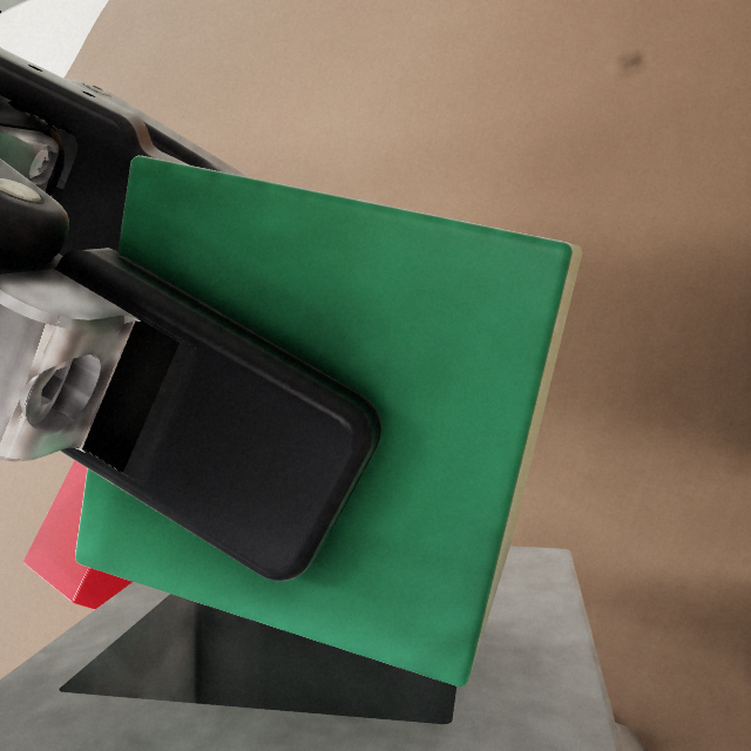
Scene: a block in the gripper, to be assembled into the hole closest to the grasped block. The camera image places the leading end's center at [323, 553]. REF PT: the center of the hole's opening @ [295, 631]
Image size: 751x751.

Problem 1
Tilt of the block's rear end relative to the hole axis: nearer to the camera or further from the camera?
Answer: nearer
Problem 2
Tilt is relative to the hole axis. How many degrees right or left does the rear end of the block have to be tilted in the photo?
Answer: 10.1° left.
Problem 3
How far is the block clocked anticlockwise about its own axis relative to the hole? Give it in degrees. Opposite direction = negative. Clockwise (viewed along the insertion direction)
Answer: -5.5
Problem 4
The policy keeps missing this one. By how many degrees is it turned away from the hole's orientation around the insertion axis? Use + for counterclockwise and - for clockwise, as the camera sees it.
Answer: -5.5°
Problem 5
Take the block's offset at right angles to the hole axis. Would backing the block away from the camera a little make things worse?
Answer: No
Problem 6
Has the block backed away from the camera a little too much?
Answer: No
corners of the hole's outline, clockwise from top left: [55, 691], [195, 572], [469, 588], [451, 725]
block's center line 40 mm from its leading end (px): [380, 270]
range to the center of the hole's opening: 13.7 cm
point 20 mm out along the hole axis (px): [296, 502]
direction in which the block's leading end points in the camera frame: [-0.20, 0.96, 0.19]
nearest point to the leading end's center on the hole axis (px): [296, 534]
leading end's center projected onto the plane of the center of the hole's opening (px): [322, 658]
